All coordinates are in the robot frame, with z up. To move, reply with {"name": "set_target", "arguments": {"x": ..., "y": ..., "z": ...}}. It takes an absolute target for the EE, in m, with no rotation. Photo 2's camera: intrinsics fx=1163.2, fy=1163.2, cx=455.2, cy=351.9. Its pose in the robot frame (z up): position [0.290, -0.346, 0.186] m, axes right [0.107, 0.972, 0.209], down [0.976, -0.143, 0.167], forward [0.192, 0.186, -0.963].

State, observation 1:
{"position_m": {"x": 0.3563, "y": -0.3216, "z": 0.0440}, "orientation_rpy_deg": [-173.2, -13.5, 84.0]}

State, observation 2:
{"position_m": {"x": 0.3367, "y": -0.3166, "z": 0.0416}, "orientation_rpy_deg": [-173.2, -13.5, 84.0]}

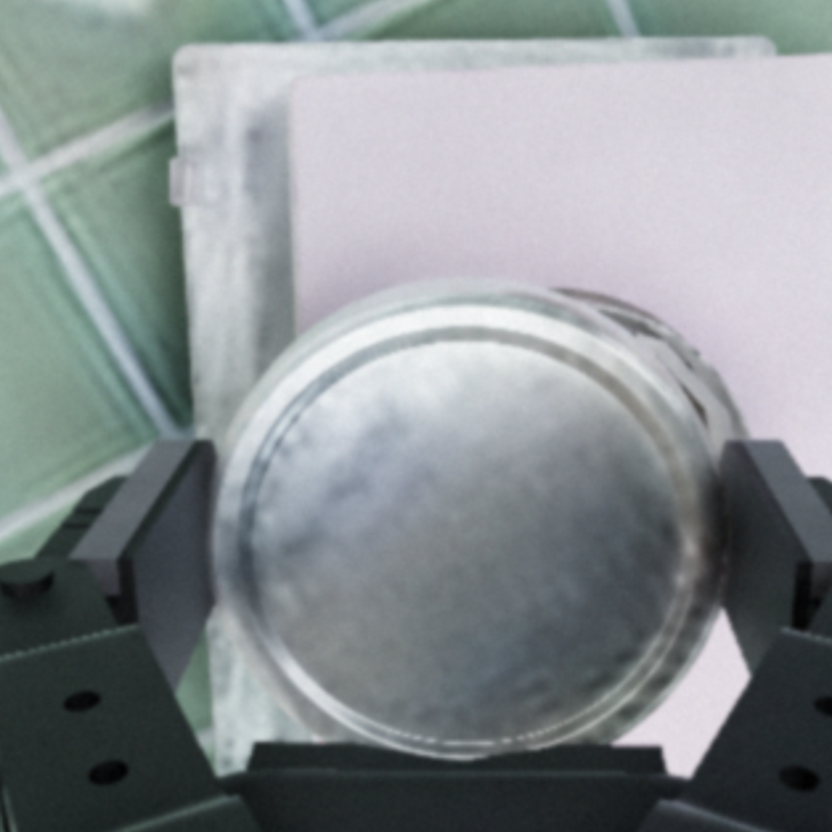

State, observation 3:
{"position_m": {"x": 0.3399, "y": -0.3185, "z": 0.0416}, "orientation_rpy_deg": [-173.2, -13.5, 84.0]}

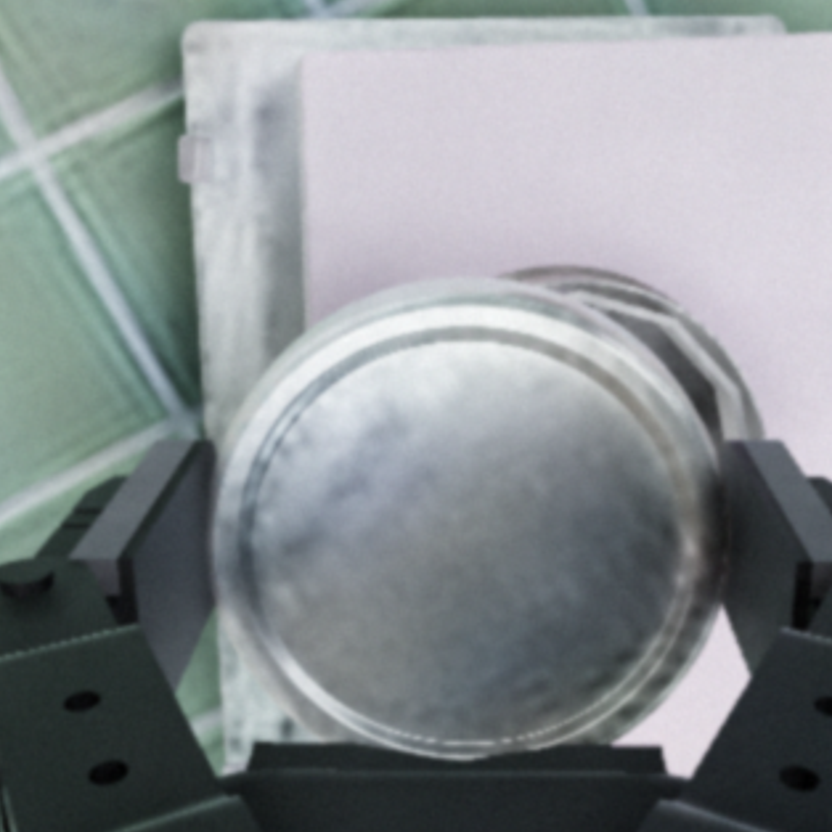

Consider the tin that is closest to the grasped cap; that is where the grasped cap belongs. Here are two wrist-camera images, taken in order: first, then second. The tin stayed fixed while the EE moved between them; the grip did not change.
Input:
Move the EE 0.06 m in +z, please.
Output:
{"name": "set_target", "arguments": {"x": 0.3399, "y": -0.3185, "z": 0.1016}}
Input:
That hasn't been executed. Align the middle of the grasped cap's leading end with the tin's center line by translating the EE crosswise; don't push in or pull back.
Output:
{"name": "set_target", "arguments": {"x": 0.3433, "y": -0.2995, "z": 0.0416}}
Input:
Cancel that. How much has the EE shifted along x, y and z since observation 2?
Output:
{"x": 0.0032, "y": -0.0019, "z": 0.0000}
